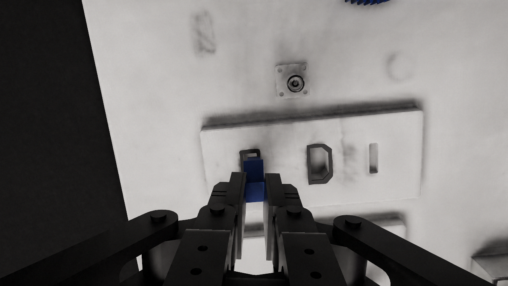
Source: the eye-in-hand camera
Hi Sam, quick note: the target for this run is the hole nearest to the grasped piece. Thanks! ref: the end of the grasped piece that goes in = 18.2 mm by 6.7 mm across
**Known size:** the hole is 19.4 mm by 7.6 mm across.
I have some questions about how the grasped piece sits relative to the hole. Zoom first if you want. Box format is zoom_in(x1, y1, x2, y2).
zoom_in(210, 130, 310, 230)
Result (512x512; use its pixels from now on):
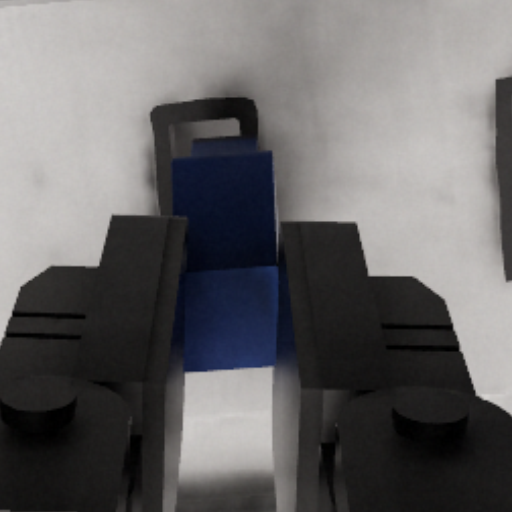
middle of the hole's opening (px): (212, 207)
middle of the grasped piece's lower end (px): (231, 220)
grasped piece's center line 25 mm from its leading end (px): (230, 315)
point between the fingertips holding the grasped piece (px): (230, 352)
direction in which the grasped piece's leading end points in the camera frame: [0.01, -0.26, 0.97]
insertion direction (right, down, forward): [0.00, -0.27, 0.96]
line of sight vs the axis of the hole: 20.0°
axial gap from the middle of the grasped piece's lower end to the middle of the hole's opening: 3.8 mm
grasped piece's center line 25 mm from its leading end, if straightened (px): (232, 318)
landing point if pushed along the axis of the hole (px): (231, 208)
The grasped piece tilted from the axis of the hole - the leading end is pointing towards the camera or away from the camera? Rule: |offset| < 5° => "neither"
neither
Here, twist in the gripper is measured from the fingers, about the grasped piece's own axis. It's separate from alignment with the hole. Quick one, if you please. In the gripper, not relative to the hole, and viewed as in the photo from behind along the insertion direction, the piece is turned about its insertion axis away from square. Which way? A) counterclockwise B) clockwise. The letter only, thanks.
A
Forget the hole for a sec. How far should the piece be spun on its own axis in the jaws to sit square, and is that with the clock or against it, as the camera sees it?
6.4 degrees with the clock
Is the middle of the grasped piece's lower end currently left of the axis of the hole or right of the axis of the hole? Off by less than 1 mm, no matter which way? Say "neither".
right
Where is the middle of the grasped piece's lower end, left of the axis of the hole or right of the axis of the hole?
right
